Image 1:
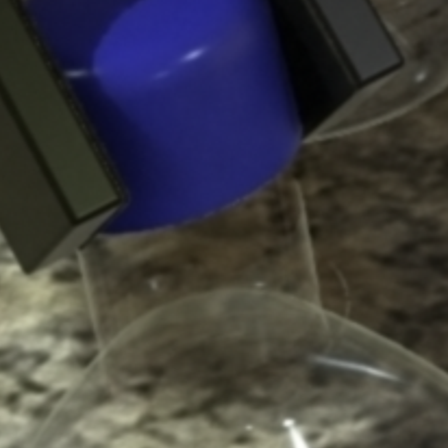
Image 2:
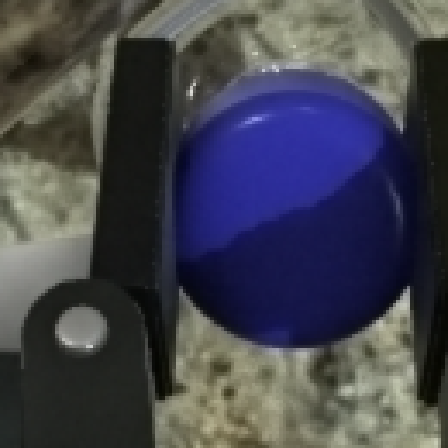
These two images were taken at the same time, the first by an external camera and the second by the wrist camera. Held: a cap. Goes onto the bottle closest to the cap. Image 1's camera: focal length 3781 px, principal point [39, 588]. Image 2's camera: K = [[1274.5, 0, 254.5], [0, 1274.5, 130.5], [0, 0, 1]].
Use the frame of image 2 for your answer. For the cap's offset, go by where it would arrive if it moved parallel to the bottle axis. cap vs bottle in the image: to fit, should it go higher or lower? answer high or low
high

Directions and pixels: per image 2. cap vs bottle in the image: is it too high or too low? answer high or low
low

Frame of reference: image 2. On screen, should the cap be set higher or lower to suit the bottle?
higher

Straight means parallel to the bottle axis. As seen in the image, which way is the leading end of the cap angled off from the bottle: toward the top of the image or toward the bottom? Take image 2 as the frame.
top
